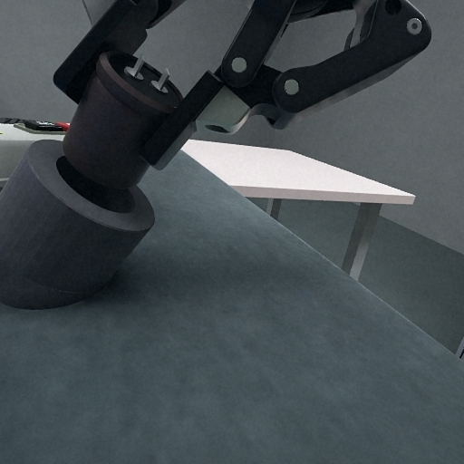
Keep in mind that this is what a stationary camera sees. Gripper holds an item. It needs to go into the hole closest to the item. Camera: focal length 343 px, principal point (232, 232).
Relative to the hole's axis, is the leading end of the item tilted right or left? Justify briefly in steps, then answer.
Leading end at (103, 161)
30 mm back along its center line: (136, 100)
If it were straight, that would be at (145, 101)
The difference has a component of 7.7 px left
At about 2.9 px/mm, that's 7.7 / 2.9 = 2.7 mm
Its tail end leans asin(2.7 / 30) = 5° that way, so its leading end points right
Answer: right
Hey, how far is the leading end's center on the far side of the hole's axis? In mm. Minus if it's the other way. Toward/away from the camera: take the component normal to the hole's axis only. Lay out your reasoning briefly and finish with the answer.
Leading end at (103, 161), hole at (98, 183)
Gap along the axis ≈ 7.5 mm
Pushed straight in, it lands at (94, 174)
Its miss has a component of 5.2 px farther from the camera
Scale that way ≈ 0.99 px/mm
Offset = 5.2 / 0.99 = 5.3 mm
Answer: 5.3
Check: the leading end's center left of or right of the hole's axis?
left
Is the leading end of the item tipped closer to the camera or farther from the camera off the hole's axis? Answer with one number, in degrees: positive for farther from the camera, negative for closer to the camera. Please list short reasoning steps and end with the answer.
If it were straight, the item would be seen about 69° from end-on
It's seen about 57° from end-on
Its tail end leans 69 - 57 = 12° closer to the camera, so its leading end points farther from the camera
Answer: 12
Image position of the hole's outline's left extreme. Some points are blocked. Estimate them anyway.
(58, 157)
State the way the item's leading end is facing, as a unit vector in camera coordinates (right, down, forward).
[-0.59, 0.64, 0.50]
